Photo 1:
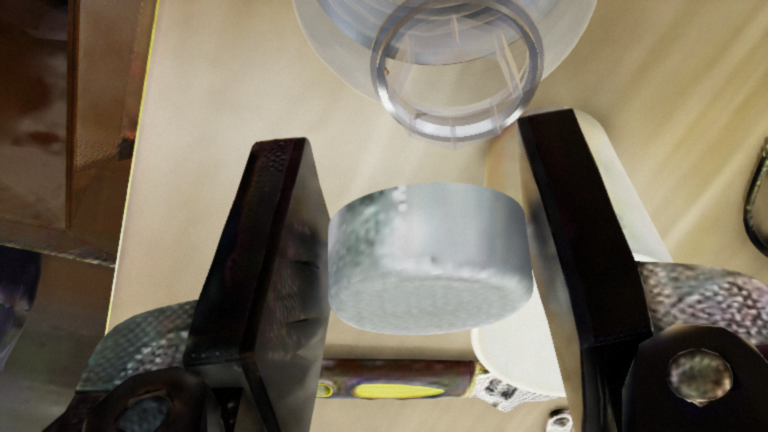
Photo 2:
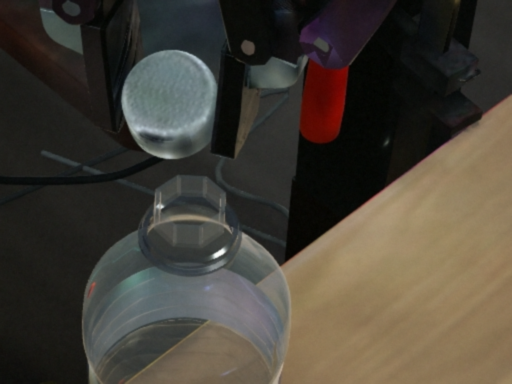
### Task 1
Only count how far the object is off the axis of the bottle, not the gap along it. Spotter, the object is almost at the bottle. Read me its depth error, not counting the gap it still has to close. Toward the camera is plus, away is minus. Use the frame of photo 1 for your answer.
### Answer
+2.0 mm
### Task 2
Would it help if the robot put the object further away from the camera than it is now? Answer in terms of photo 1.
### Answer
Yes
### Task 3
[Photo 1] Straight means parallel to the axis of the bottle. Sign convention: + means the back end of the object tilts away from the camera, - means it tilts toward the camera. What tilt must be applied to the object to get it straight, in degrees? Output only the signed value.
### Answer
-23
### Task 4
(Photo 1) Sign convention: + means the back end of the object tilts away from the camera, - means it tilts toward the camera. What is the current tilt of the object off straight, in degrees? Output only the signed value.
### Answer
+23
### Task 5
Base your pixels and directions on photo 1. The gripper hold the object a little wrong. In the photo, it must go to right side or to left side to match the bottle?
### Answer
Right side
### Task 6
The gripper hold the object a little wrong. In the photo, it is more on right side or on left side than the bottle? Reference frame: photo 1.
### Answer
Left side
